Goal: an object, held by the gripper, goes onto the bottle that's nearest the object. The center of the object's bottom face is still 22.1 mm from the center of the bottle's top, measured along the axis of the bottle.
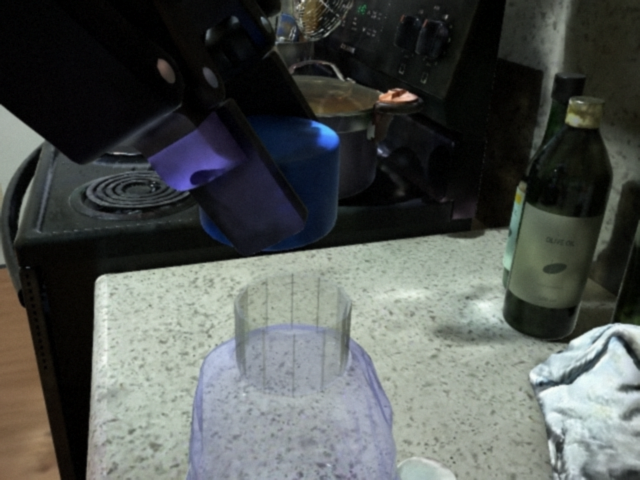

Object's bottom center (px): (269, 218)
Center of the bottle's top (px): (293, 301)
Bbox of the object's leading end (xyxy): [200, 190, 335, 253]
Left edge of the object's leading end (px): (200, 218)
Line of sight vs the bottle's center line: 59°
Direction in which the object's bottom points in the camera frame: [-0.03, 0.87, 0.50]
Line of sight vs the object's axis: 62°
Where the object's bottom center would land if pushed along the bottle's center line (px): (269, 280)

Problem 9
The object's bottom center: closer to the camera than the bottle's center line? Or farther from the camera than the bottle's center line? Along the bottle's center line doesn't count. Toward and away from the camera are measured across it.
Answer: Farther

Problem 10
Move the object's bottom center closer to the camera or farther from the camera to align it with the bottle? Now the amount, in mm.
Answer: 12.6 mm closer

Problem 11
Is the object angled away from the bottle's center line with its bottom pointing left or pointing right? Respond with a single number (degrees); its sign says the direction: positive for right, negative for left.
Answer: 0

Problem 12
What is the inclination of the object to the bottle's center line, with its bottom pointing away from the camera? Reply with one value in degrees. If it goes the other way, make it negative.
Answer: 4

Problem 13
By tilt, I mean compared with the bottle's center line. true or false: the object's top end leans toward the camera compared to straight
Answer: true
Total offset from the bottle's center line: 14.8 mm
